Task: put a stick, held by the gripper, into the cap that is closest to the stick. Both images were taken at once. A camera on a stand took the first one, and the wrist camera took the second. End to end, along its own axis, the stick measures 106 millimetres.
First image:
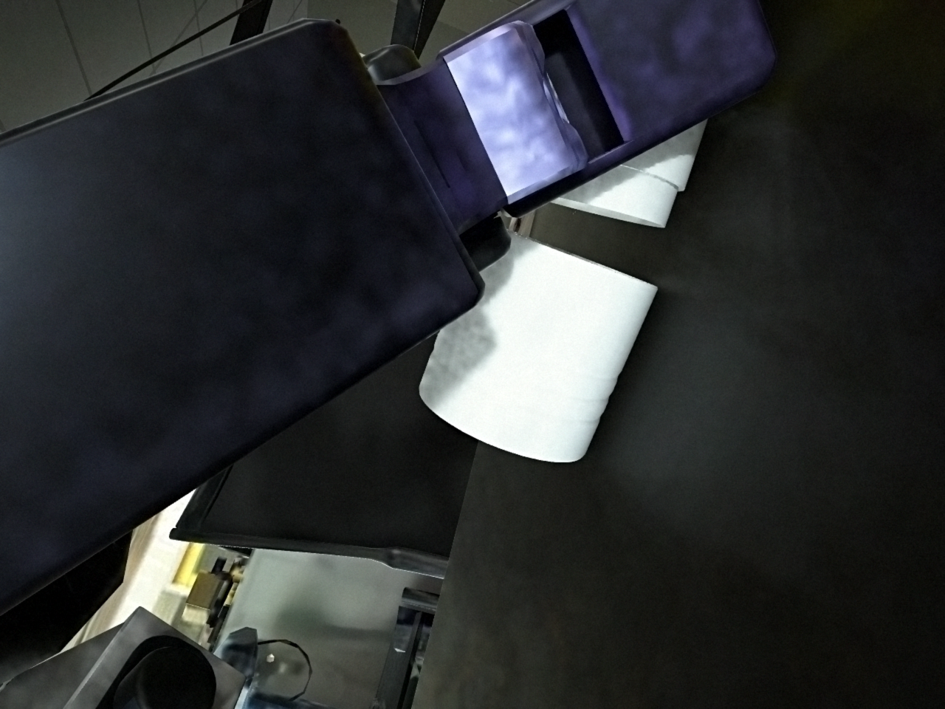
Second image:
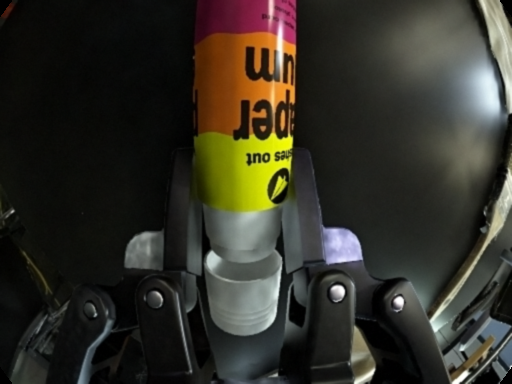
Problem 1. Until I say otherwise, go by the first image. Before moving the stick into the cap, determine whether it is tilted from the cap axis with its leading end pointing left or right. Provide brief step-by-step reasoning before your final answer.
Leading end at (586, 211)
10 mm back along its center line: (604, 147)
If it were straight, that would be at (611, 149)
The difference has a component of 7.0 px left
At about 6.51 px/mm, that's 7.0 / 6.51 = 1.1 mm
Its tail end leans asin(1.1 / 10) = 6° that way, so its leading end points right
Answer: right
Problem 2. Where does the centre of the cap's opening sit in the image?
(567, 252)
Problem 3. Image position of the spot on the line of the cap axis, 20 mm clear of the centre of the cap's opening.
(616, 129)
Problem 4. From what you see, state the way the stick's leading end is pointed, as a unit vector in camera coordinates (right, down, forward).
[-0.24, 0.95, 0.22]
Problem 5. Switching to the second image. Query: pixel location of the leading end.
(243, 242)
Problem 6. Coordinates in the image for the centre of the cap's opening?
(242, 258)
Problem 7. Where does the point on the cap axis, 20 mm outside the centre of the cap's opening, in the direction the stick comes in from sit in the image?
(242, 210)
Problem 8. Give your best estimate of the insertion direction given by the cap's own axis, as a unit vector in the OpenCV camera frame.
[-0.02, 0.96, 0.27]
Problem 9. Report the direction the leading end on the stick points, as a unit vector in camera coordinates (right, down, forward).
[-0.02, 0.93, 0.37]
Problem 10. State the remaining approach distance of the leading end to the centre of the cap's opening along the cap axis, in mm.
7.0 mm
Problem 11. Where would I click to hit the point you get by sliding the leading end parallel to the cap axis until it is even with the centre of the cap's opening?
(243, 258)
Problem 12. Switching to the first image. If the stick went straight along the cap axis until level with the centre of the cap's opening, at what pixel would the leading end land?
(569, 253)
